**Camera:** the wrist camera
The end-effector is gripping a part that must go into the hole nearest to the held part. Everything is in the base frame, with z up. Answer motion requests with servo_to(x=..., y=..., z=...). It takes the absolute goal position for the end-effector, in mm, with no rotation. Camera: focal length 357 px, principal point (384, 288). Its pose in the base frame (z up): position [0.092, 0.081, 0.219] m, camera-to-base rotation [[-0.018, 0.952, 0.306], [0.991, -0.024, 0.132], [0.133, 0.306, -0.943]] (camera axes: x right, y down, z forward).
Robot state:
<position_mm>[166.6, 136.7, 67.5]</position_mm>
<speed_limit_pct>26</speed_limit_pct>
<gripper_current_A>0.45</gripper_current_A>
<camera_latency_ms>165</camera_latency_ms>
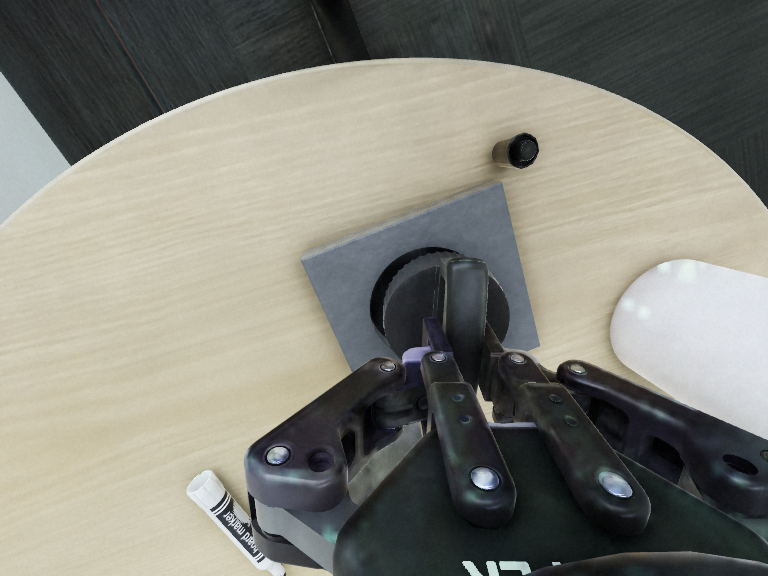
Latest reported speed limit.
26%
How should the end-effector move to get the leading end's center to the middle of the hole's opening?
servo_to(x=168.3, y=131.2, z=61.1)
